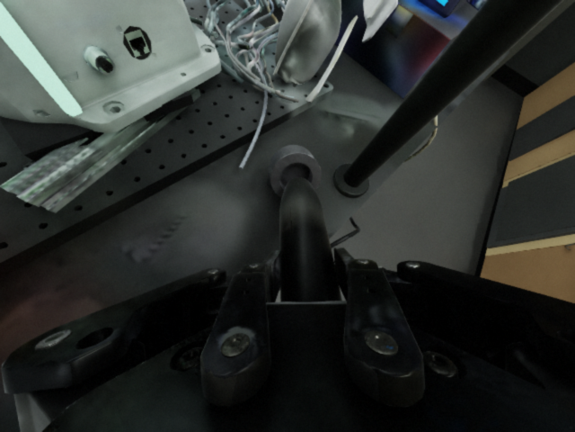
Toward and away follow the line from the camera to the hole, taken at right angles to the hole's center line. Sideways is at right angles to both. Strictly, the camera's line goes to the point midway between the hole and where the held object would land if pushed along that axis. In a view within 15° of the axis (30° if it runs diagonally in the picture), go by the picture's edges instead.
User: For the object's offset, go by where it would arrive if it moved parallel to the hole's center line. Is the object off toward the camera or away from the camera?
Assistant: away from the camera
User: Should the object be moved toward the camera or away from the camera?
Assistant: toward the camera
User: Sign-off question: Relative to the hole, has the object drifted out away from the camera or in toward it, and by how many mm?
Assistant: Out away from the camera, 6 mm
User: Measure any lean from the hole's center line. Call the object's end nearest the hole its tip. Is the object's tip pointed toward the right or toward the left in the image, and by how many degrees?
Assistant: Toward the right, 10°
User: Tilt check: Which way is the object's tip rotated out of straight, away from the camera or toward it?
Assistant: The tip is rotated 13° toward the camera.
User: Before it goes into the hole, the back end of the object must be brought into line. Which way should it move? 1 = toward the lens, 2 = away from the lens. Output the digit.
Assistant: 1
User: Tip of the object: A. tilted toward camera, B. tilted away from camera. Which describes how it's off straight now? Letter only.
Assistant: A
